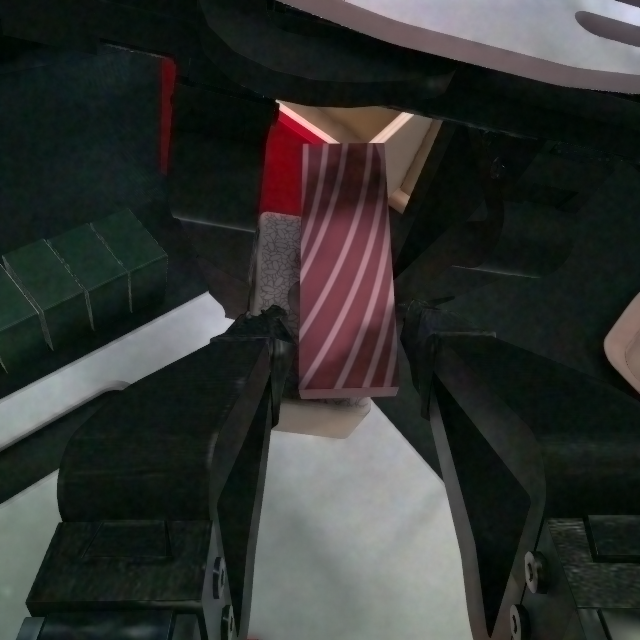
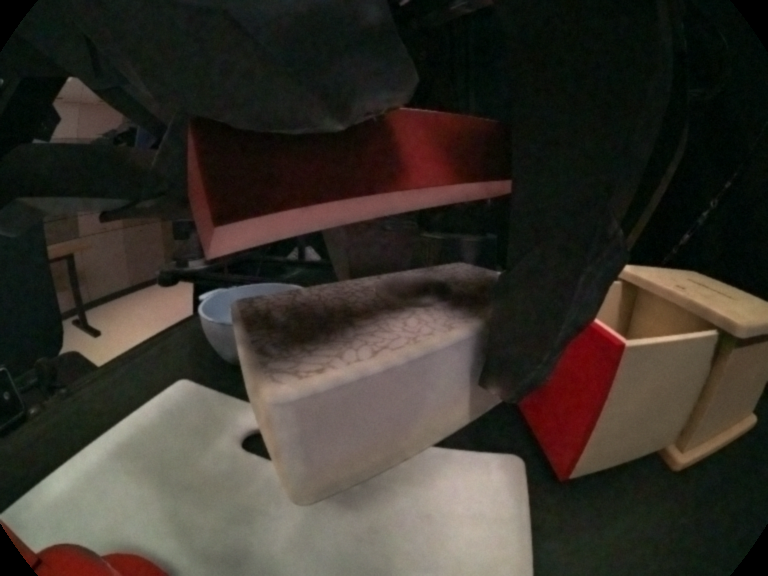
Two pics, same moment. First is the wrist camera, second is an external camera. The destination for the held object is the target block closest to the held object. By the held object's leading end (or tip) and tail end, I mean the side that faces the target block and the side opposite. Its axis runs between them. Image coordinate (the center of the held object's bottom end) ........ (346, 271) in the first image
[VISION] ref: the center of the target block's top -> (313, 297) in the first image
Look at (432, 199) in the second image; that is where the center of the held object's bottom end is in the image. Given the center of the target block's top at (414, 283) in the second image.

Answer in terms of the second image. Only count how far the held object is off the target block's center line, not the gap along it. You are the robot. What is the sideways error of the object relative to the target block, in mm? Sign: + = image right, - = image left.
+2.8 mm
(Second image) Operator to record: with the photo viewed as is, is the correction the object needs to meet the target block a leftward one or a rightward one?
Leftward
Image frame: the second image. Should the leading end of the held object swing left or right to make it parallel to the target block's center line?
left
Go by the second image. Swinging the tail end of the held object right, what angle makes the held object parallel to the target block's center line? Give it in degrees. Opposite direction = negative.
17
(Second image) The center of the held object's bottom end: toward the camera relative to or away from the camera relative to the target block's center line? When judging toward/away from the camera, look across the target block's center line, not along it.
toward
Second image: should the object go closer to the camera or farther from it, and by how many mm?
farther from the camera, 4.9 mm
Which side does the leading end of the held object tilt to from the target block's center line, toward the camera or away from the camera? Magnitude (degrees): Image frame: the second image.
toward, 6°
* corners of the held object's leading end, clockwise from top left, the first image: (304, 165), (383, 164), (395, 398), (301, 398)
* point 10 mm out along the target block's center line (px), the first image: (321, 279)
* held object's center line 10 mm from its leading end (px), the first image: (346, 253)
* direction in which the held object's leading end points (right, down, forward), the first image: [0.04, 0.40, 0.92]
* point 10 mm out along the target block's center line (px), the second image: (416, 234)
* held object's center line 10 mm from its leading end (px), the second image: (417, 147)
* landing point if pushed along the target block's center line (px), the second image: (428, 291)
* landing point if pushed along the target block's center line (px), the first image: (331, 303)
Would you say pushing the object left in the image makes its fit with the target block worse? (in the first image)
No
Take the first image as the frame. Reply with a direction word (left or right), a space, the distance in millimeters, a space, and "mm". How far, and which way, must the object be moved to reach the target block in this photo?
left 5.6 mm
